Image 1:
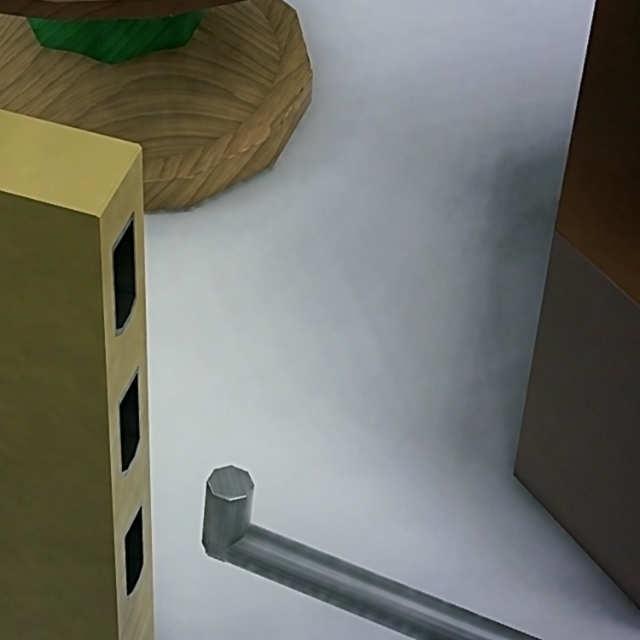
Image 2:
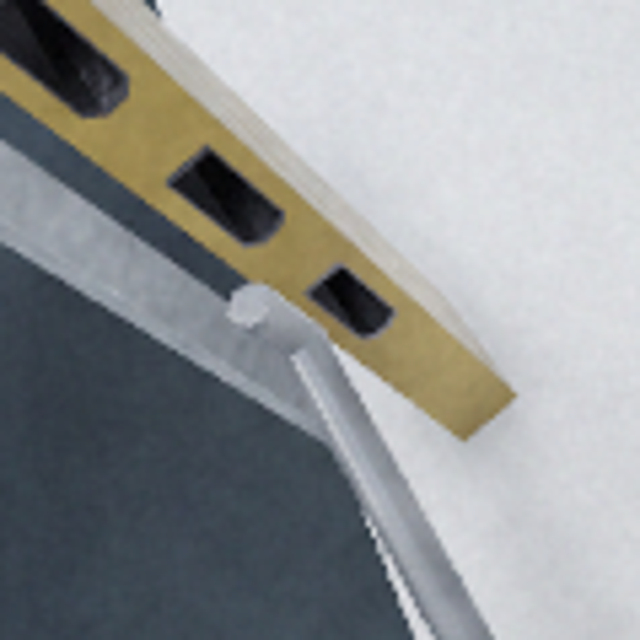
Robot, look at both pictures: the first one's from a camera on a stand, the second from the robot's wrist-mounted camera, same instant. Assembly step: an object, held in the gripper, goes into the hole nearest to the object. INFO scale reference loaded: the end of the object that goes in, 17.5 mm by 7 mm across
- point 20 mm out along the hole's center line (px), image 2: [284, 282]
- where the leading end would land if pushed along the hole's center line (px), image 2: [235, 251]
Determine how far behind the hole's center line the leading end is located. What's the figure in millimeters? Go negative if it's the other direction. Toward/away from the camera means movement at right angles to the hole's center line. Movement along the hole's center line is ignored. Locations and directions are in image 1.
+2.4
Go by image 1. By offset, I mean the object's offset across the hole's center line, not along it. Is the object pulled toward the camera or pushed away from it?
pushed
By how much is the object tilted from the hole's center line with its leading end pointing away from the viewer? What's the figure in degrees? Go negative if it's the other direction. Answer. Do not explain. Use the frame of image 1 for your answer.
+1
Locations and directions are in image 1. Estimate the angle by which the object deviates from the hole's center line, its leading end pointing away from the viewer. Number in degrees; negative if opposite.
+1
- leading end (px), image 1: [207, 508]
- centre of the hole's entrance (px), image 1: [129, 426]
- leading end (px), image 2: [274, 313]
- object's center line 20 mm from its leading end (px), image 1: [322, 554]
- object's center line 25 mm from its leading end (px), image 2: [339, 433]
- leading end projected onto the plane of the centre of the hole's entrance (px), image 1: [117, 481]
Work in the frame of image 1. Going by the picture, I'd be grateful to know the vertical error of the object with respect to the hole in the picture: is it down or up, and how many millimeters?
Down, 9.1 mm
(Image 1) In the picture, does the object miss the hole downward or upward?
It misses downward in the picture.
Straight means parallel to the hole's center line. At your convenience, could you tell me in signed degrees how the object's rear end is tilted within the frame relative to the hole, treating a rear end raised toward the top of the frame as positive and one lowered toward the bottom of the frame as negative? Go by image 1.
-5°
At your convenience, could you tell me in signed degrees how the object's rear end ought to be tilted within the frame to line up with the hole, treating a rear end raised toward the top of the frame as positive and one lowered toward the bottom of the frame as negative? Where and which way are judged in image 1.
+5°
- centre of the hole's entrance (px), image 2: [231, 201]
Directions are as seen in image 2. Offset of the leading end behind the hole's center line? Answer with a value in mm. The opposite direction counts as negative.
+8.7
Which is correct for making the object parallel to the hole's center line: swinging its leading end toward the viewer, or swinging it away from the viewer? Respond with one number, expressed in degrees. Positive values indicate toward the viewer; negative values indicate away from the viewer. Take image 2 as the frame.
-4
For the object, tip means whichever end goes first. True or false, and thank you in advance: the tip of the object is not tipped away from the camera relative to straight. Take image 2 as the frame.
True
